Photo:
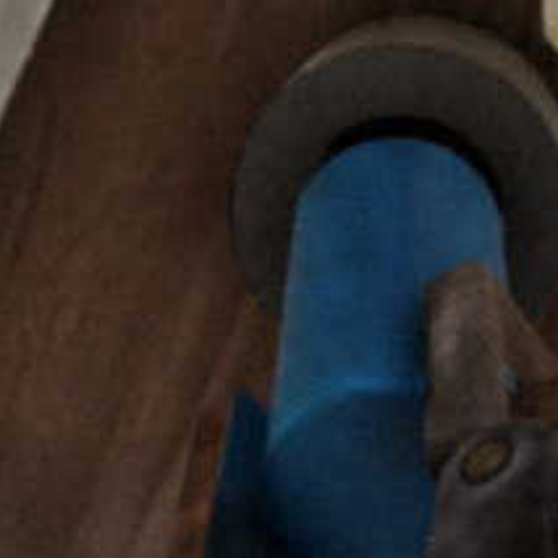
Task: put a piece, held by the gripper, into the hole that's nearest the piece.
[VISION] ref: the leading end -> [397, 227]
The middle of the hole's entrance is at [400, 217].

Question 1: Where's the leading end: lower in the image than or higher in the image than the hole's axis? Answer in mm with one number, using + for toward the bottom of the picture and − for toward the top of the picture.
0.3
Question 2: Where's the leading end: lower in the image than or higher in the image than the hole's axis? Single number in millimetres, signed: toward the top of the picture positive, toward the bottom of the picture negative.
-0.3
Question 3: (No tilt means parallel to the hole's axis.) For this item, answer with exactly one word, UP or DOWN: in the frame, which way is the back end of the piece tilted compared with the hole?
DOWN
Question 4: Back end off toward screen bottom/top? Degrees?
Toward screen bottom, 14.9°
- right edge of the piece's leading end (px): [500, 225]
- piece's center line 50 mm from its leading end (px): [396, 443]
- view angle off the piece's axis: 29.4°
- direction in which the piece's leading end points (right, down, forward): [0.02, -0.45, 0.89]
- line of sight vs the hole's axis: 14.9°
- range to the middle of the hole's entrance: 23.5 cm
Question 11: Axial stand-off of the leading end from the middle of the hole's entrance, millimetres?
Can't tell exactly from nearly end-on: probably 0 to 11 mm. A look from the side would settle it.
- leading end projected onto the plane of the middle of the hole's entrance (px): [400, 219]
